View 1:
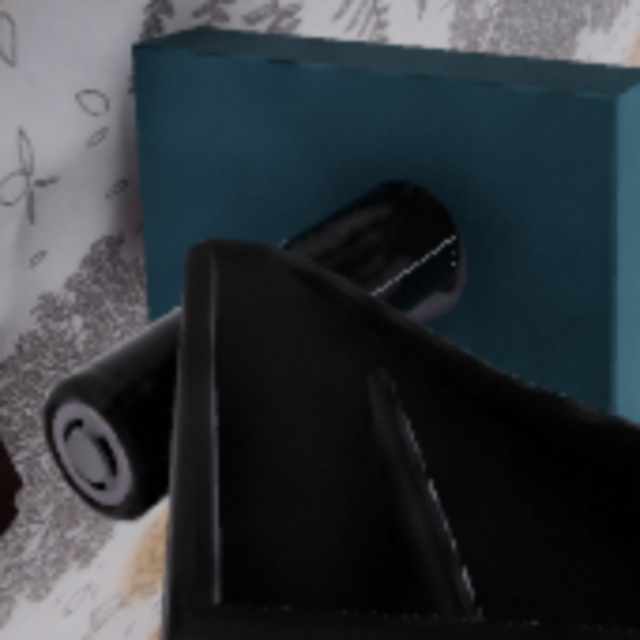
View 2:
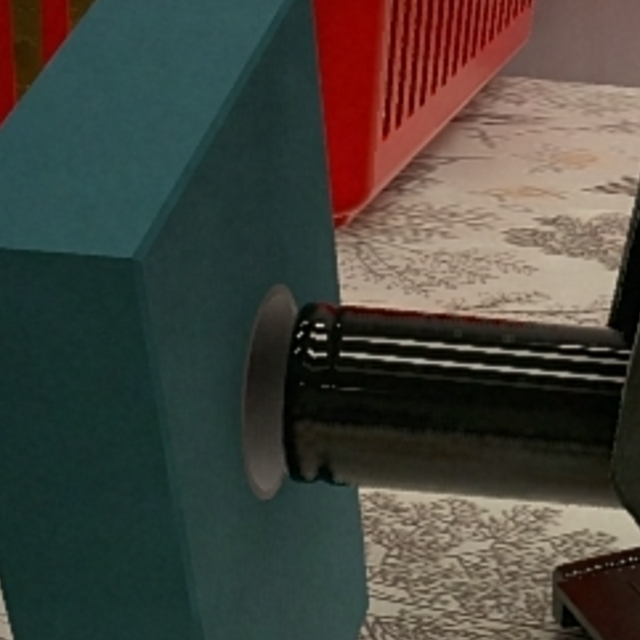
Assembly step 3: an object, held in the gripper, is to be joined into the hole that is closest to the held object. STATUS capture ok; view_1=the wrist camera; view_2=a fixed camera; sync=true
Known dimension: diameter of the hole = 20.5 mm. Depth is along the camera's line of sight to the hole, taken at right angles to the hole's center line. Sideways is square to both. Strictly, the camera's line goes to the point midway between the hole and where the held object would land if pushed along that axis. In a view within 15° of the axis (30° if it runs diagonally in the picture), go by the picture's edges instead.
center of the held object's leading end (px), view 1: (413, 232)
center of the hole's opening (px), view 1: (402, 252)
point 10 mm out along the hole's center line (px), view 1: (369, 272)
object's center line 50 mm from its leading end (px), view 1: (187, 387)
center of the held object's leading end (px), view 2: (292, 391)
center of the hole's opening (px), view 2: (273, 392)
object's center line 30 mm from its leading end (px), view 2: (586, 417)
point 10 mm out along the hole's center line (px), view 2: (366, 400)
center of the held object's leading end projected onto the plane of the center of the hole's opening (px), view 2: (255, 388)
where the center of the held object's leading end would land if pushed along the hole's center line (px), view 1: (425, 225)
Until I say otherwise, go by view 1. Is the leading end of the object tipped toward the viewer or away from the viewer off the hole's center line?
toward
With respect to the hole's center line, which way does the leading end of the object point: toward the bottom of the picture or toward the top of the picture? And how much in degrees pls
up, 2°
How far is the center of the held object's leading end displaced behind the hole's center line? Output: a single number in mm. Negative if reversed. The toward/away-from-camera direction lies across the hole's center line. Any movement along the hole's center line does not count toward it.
-6.6
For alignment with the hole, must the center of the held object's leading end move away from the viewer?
yes
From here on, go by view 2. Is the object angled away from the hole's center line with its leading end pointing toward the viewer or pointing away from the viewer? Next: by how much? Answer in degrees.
toward, 9°
